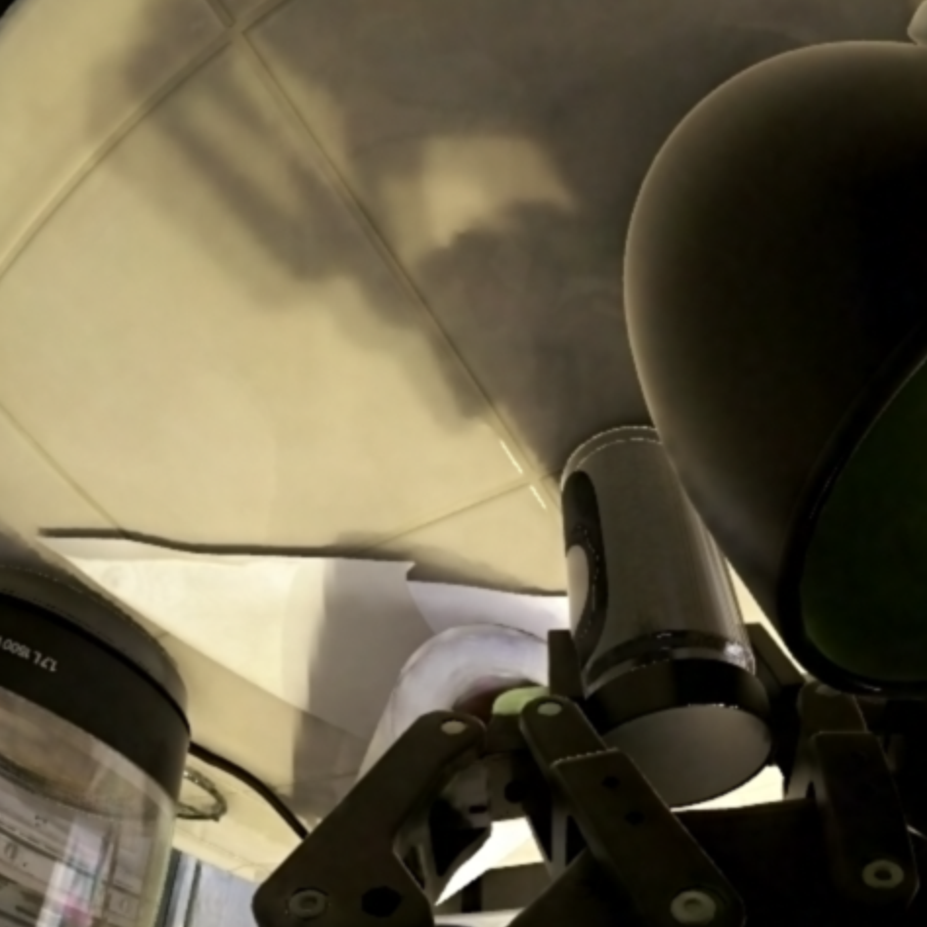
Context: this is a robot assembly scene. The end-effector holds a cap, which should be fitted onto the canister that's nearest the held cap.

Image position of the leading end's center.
(671, 720)
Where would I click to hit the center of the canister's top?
(668, 695)
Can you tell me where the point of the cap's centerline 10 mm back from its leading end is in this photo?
(677, 757)
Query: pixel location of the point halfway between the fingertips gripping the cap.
(652, 660)
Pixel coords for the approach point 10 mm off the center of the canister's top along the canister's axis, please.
(674, 732)
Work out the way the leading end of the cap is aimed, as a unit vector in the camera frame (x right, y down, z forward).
[0.00, -0.60, 0.80]
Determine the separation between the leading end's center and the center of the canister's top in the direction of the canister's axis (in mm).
6.9 mm
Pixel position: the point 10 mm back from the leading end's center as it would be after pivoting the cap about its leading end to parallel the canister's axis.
(677, 759)
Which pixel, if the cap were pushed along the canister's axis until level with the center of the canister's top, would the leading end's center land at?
(667, 695)
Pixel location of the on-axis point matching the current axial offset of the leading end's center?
(672, 720)
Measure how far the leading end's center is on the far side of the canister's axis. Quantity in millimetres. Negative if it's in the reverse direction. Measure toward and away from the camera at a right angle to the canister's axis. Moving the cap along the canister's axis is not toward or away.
0.0
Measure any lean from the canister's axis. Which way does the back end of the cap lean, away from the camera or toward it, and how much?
Toward the camera, 7 degrees.
